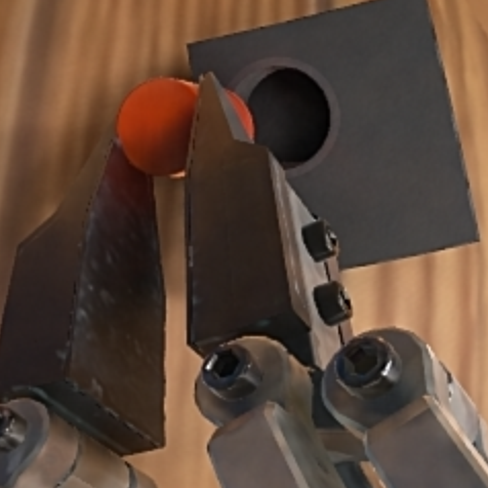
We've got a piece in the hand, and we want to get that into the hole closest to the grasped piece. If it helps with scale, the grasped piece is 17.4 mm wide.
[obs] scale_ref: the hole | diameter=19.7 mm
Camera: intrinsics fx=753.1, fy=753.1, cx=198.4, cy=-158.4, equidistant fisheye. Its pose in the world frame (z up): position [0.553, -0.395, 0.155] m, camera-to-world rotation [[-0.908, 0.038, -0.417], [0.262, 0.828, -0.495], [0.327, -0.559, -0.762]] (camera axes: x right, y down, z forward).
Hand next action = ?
Tilt the piece's tail end 5 degrees down in the image, pivoting on its leading end. Move the piece 13.0 mm right and 2.5 mm up in the image. Then push it straight in.

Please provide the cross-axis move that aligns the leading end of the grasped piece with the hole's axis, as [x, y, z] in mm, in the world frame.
[-10.1, 1.7, 8.4]

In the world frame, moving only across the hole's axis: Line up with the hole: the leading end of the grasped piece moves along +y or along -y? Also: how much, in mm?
+y, 1.7 mm

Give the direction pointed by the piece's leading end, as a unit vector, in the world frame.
[-0.65, -0.02, -0.76]
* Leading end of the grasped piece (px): (209, 131)
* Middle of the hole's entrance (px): (277, 118)
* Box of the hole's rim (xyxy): [226, 65, 330, 170]
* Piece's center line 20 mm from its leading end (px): (169, 127)
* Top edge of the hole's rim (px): (277, 65)
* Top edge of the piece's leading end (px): (210, 86)
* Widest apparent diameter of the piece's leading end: 91 px
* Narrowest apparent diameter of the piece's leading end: 87 px
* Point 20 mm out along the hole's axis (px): (251, 123)
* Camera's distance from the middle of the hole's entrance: 14.2 cm
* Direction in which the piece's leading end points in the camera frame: [0.33, 0.38, 0.86]
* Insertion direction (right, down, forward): [0.31, 0.30, 0.90]

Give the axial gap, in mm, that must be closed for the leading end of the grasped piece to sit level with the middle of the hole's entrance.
Unclear from nearly end-on: probably 0 to 11 mm. A look from the side would settle it.
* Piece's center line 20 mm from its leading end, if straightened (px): (172, 138)
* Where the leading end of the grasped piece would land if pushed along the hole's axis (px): (210, 131)
